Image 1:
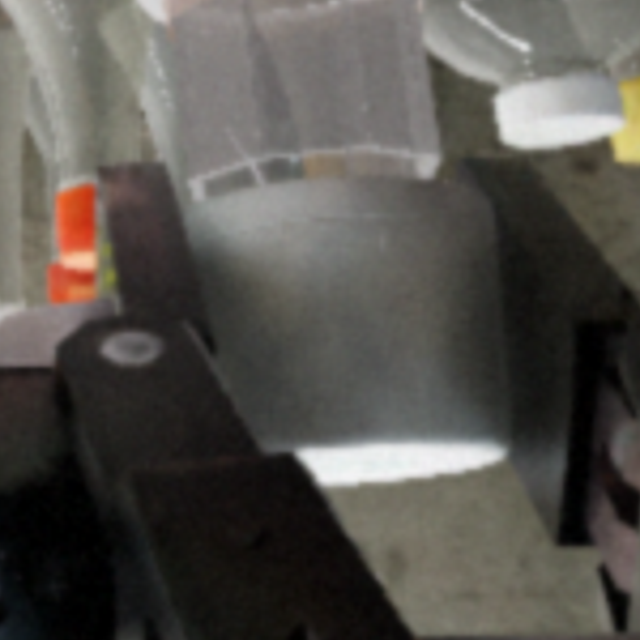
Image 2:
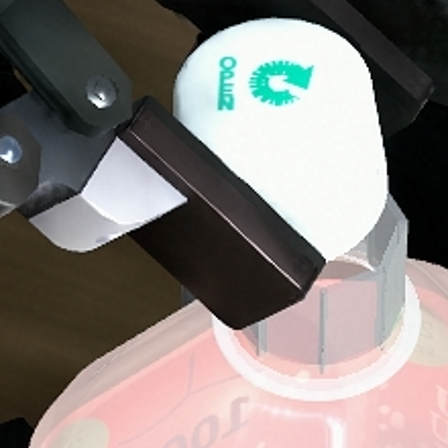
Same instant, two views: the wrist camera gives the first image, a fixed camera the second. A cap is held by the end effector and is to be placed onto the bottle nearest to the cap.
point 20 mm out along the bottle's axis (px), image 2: (321, 140)

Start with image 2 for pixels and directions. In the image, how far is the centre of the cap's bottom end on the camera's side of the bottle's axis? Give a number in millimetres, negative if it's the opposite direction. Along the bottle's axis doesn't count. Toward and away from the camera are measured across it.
-2
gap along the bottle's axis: 6 mm
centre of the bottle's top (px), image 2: (318, 225)

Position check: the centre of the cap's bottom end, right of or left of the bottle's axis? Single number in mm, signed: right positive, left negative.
-6

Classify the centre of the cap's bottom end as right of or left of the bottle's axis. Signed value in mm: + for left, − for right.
6
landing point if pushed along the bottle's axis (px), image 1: (316, 166)
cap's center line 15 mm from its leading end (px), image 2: (275, 125)
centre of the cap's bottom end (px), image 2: (281, 189)
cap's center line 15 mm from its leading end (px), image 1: (340, 374)
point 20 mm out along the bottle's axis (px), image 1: (337, 376)
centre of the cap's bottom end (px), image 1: (323, 221)
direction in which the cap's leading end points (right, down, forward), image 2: [0.07, 0.63, 0.78]

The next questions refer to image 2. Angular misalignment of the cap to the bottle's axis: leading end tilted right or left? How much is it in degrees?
4° right
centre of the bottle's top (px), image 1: (312, 180)
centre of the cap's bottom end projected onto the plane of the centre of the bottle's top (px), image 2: (280, 213)
